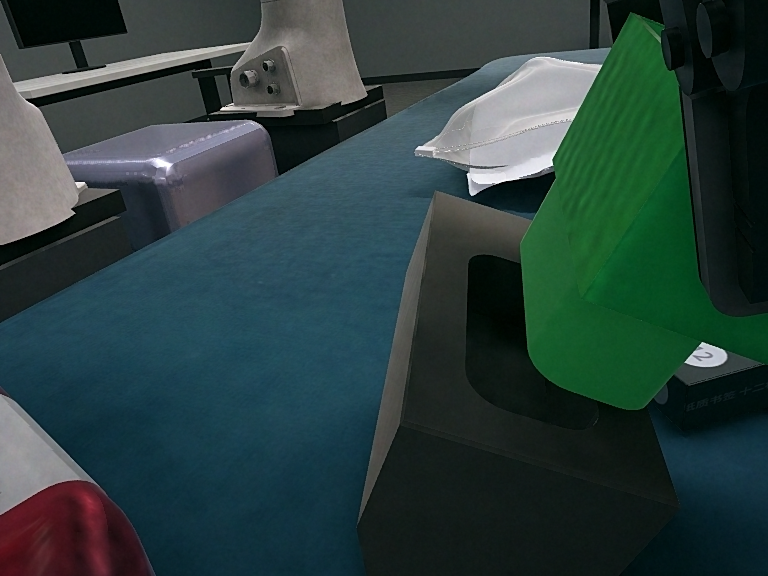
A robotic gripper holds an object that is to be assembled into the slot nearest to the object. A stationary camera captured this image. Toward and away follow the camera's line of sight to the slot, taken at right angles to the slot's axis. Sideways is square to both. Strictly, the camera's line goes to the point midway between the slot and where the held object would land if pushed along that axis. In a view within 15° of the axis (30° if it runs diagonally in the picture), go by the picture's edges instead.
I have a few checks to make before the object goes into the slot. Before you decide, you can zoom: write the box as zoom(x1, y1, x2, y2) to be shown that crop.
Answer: zoom(330, 90, 760, 520)
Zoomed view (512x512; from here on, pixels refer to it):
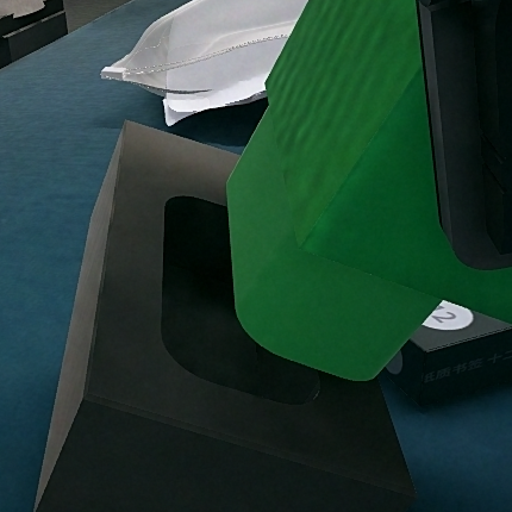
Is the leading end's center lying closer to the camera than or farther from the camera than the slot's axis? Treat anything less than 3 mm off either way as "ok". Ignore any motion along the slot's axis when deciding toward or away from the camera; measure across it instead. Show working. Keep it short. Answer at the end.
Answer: Leading end at [293, 263], slot at [232, 282]
Gap along the axis ≈ 4.7 mm
Pushed straight in, it lands at [283, 281]
Its miss has a component of 24.6 px farther from the camera
Scale that way ≈ 2.55 px/mm
Offset = 24.6 / 2.55 = 9.6 mm
So: farther
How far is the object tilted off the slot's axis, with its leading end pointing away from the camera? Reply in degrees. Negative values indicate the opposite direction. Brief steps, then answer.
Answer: Leading end at [293, 263]
30 mm back along its center line: [375, 141]
If it were straight, that would be at [367, 135]
The difference has a component of 1.2 px closer to the camera
At about 1.77 px/mm, that's 1.2 / 1.77 = 0.7 mm
Its tail end leans asin(0.7 / 30) = 1° that way, so its leading end points farther from the camera
So: 1
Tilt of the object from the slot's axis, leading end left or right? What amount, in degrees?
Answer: 3 degrees left
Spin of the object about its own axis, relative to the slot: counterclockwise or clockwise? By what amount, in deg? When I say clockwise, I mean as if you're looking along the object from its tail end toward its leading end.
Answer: 0 degrees
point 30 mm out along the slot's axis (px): [300, 153]
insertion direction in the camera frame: [-0.26, 0.79, 0.56]
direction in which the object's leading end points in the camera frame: [-0.30, 0.75, 0.59]
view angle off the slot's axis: 58 degrees
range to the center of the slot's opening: 14.4 cm
